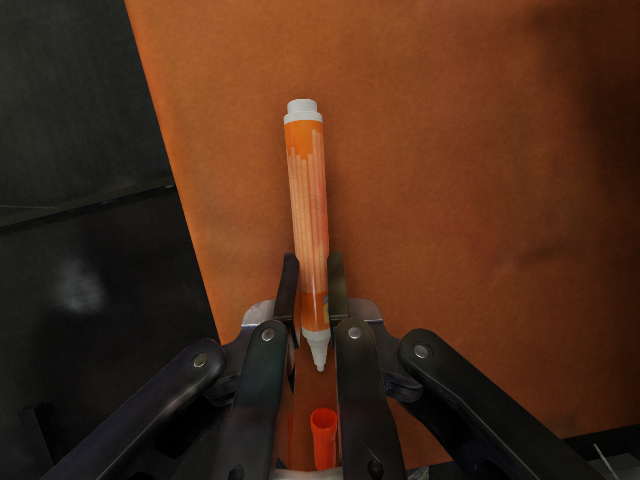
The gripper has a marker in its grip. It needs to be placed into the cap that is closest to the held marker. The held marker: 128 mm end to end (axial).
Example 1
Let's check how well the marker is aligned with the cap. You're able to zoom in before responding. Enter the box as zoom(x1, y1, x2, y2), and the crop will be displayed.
zoom(250, 300, 400, 450)
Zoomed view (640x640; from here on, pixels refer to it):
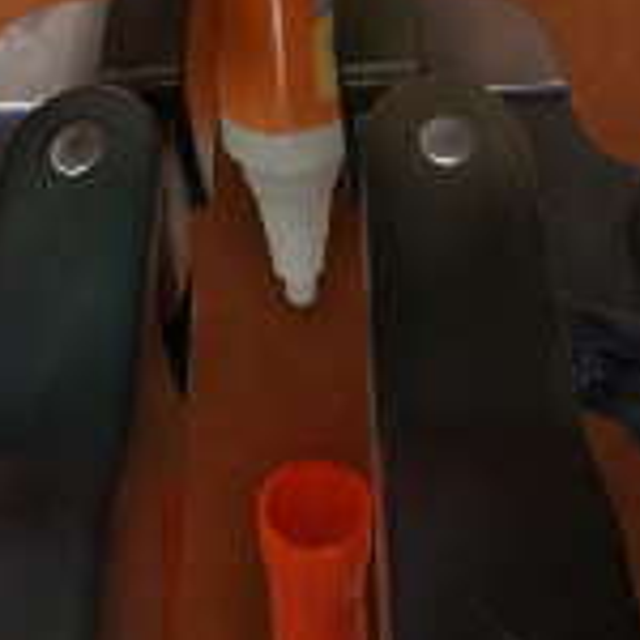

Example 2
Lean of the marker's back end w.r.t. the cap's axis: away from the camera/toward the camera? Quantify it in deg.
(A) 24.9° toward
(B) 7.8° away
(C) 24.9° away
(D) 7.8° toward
D

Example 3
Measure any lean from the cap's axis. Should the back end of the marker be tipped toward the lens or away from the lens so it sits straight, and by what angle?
Away from the lens, 7.8°

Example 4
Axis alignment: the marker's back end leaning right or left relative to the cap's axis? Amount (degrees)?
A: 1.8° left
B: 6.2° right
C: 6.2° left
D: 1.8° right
A

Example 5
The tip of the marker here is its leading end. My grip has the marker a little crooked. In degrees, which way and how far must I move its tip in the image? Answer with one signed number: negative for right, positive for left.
1.8°

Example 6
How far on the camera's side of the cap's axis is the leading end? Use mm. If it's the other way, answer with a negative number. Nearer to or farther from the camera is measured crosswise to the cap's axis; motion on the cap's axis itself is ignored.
1.6

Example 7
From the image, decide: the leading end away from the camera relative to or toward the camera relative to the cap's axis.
toward

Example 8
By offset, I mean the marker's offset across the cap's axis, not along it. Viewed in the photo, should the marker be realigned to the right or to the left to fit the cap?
Right

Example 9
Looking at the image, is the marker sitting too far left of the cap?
Yes

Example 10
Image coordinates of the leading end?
(301, 298)

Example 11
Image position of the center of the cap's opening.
(315, 503)

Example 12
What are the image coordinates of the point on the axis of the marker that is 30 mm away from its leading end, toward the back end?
(286, 85)

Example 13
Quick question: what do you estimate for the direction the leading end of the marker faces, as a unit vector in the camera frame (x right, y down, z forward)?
[0.06, 0.97, 0.23]

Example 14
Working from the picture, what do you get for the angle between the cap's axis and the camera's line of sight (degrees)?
46.3°

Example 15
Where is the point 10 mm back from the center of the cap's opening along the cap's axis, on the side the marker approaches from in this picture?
(312, 432)

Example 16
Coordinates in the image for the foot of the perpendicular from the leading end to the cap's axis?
(308, 289)

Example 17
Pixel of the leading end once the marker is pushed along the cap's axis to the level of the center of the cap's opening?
(308, 514)
